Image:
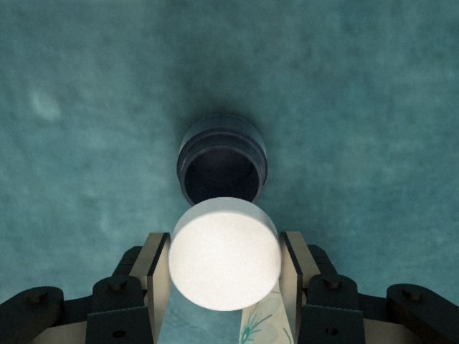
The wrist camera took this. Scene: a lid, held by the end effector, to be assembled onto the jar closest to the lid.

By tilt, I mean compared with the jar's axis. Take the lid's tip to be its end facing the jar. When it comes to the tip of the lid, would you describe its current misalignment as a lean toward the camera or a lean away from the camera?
Away
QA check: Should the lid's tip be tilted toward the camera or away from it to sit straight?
The tip should be tilted 8° toward the camera.
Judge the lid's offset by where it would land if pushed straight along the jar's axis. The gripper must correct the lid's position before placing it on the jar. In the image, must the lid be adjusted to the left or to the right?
To the left
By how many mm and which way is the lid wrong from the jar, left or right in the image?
2.3 mm right
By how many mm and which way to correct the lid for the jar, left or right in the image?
2.3 mm left
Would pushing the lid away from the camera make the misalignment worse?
Yes
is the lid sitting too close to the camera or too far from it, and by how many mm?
too far from the camera, 8.7 mm
